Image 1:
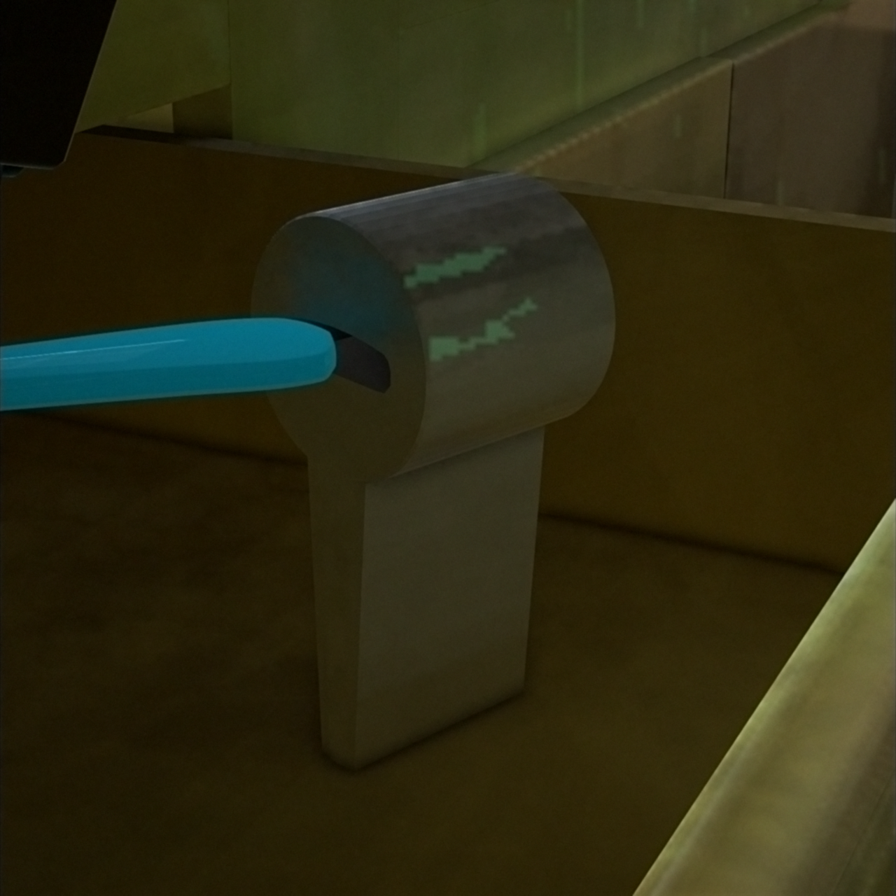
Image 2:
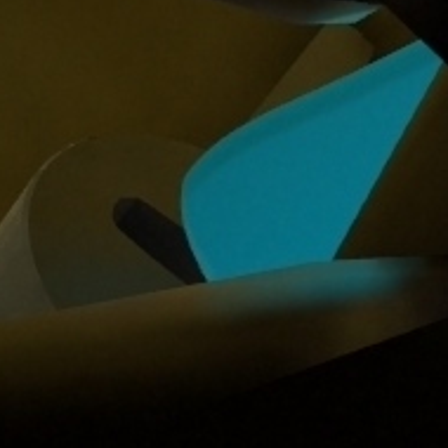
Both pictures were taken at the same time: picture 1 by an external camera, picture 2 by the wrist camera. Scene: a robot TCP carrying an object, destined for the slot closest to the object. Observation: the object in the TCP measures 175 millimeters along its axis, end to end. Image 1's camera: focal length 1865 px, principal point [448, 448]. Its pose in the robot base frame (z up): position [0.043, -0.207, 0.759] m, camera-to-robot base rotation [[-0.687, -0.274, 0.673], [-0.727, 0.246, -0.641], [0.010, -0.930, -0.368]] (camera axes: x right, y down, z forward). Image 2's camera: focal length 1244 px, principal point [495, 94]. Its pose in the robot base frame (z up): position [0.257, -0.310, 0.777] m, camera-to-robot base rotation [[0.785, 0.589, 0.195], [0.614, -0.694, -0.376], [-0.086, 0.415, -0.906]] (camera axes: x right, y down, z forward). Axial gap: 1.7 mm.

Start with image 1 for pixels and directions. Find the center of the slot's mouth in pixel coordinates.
[334, 350]
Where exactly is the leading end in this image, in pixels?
[328, 343]
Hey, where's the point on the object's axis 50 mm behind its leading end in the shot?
[31, 371]
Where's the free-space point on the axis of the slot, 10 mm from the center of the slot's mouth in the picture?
[287, 363]
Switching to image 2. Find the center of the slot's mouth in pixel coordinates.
[217, 278]
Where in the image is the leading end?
[216, 274]
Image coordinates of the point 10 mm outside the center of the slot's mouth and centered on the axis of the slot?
[264, 221]
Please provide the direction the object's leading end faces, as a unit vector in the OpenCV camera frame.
[-0.82, 0.47, 0.34]
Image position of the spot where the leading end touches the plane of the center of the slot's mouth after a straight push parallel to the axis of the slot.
[208, 283]
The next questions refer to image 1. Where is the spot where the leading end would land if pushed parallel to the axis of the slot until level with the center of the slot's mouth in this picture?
[336, 341]
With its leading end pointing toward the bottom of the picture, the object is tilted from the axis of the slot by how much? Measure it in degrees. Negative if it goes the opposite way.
9.2
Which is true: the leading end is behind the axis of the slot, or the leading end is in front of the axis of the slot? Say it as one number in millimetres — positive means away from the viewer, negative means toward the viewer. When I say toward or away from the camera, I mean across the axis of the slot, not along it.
-1
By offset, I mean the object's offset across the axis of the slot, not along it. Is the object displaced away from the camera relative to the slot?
No
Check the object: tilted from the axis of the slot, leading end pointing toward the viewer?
Yes
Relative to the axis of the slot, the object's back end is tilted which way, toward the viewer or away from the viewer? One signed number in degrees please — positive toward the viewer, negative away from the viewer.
-15.2
